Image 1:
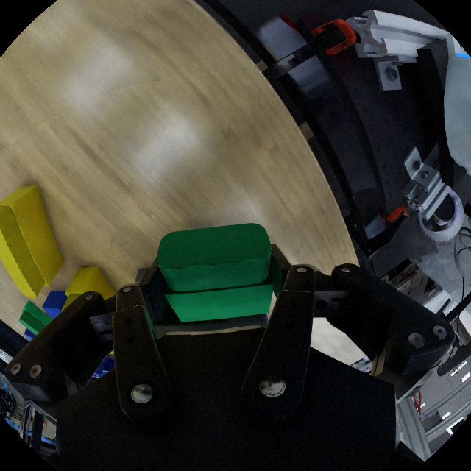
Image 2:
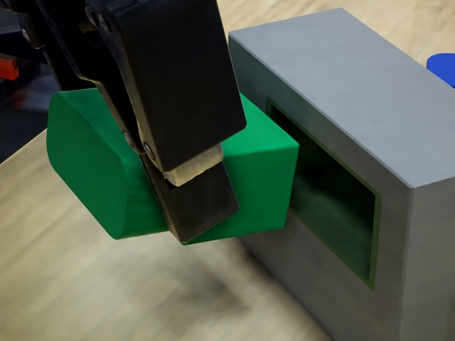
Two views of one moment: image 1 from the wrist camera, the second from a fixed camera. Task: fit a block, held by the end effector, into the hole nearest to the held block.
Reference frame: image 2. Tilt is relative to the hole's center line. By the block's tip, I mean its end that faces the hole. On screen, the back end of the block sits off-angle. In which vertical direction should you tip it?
Down
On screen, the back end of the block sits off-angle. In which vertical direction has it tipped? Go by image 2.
Up
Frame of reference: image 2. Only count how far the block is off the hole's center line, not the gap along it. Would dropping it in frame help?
Yes
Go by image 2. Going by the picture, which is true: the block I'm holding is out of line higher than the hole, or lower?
higher
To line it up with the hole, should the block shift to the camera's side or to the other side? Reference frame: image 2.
the camera's side
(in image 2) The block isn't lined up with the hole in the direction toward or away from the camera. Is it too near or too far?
Too far
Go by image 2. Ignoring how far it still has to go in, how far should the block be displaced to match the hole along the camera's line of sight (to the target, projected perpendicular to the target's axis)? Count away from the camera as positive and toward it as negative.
-26.2 mm
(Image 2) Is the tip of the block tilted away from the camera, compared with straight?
Yes
